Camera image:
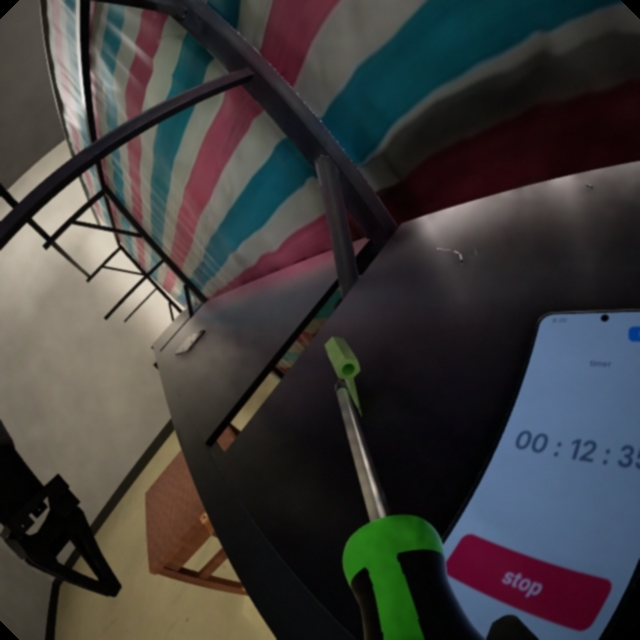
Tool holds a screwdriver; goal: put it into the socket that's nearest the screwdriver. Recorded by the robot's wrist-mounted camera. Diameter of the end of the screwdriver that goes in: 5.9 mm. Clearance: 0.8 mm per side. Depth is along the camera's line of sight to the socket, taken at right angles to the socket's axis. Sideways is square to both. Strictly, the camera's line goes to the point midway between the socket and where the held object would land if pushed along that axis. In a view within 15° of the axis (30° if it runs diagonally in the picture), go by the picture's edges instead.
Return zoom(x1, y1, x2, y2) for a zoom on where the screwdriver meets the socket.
zoom(290, 320, 390, 420)
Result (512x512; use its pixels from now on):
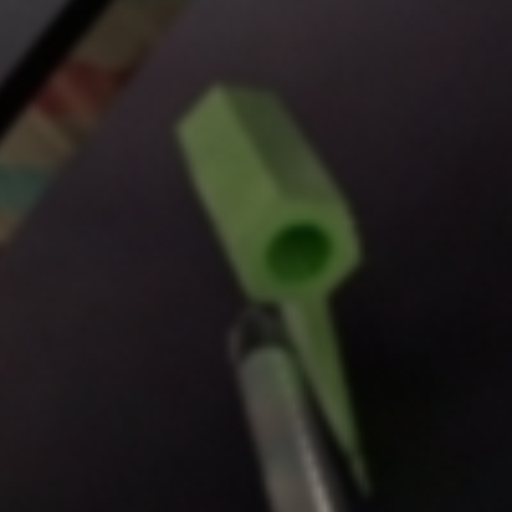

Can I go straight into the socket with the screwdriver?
No. Swing the screwdriver's rear end 3° right and 13° to the far side, pivoting on its leading end. Move the screwdriver 7.7 mm right and 3.2 mm to the near side. Then push it straight in.
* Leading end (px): x=250, y=315
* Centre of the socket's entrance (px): x=299, y=253
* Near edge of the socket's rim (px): x=286, y=227
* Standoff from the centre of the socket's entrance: 1.6 mm
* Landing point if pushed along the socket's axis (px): x=246, y=307
